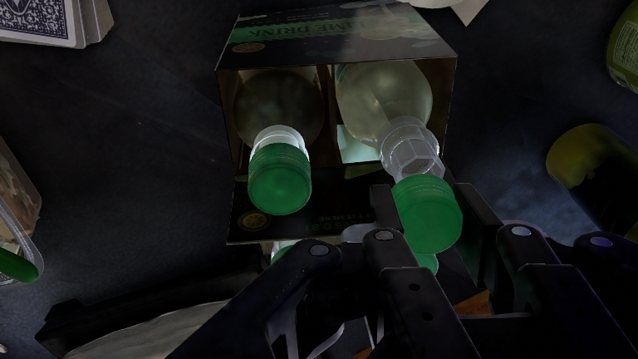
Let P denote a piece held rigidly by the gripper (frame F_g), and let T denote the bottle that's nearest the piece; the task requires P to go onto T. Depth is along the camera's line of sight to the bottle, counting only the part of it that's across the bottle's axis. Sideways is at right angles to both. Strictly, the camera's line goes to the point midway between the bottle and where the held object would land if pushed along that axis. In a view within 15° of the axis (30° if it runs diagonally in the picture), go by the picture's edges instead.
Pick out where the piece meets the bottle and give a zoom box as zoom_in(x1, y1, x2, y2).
zoom_in(350, 110, 470, 230)
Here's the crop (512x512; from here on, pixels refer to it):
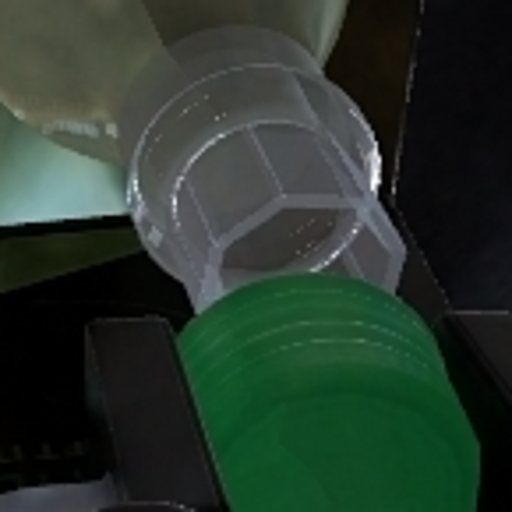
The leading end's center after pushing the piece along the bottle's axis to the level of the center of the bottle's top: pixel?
[258, 309]
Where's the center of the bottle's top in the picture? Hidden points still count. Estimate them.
[300, 281]
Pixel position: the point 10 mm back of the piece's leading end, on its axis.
[314, 450]
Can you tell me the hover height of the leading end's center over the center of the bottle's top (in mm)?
13
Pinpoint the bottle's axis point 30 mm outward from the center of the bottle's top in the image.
[400, 486]
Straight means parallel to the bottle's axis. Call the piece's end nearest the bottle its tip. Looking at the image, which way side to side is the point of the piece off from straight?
Right
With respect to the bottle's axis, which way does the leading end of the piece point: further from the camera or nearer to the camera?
Further
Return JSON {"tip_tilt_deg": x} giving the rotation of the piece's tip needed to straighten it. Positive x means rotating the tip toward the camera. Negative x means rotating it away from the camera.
{"tip_tilt_deg": 8}
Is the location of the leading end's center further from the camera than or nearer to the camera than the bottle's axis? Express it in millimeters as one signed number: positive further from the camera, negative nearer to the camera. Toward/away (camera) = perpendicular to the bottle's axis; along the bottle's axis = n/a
1
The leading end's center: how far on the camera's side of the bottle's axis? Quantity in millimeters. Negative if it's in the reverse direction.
-1
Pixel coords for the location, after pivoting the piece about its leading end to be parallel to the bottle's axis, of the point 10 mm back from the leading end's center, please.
[325, 459]
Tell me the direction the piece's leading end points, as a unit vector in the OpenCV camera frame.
[0.02, -0.48, 0.88]
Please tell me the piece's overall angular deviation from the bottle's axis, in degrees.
8
